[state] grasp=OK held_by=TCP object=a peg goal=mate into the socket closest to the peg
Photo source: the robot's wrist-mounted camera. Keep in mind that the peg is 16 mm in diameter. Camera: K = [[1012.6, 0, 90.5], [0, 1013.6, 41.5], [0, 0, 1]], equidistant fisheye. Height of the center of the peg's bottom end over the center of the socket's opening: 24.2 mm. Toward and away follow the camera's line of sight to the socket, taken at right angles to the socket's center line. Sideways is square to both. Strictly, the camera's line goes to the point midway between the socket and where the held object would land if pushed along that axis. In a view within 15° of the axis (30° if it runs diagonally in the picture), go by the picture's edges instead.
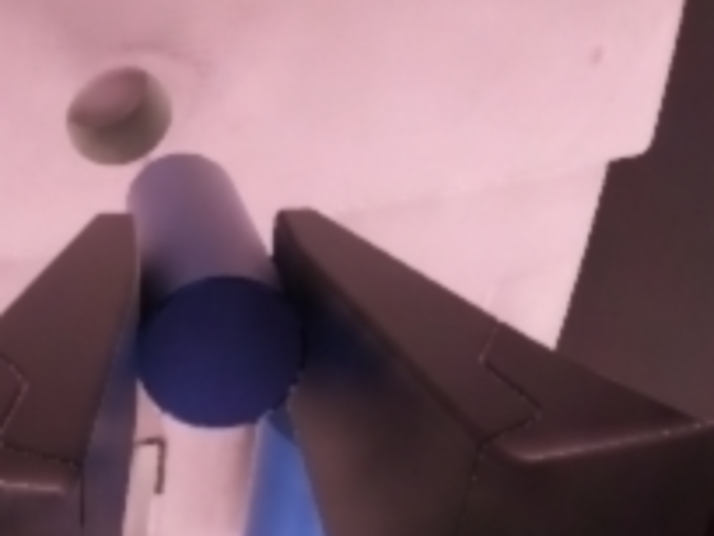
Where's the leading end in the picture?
[181, 207]

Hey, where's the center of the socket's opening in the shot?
[120, 117]

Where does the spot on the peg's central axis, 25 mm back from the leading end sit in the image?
[198, 267]

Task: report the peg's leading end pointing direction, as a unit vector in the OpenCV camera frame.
[0.01, -0.12, 0.99]

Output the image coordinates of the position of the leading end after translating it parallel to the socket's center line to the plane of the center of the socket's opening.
[134, 129]

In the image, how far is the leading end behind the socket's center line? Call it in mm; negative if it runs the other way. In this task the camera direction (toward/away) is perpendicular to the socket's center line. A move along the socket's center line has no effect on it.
+3

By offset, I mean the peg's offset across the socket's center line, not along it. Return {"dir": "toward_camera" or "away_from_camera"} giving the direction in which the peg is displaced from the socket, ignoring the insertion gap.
{"dir": "away_from_camera"}

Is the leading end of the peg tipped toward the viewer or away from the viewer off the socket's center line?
Away

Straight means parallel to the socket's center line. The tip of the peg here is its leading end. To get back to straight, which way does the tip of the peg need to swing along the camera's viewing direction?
Toward the camera

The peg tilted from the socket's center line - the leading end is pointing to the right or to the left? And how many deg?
5° right

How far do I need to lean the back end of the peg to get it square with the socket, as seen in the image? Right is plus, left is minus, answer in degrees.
5°
